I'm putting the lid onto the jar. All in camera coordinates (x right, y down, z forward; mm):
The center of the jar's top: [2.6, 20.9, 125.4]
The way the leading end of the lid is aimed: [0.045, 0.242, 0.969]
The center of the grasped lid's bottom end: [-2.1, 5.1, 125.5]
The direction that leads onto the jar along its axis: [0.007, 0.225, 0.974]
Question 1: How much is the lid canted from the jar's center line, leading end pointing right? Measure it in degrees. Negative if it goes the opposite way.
2

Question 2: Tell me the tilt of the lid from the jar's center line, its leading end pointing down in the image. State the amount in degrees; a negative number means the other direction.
1

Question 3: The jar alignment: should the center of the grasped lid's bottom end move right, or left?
right

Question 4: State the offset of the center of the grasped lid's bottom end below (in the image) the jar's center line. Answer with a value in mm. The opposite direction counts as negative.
-15.4
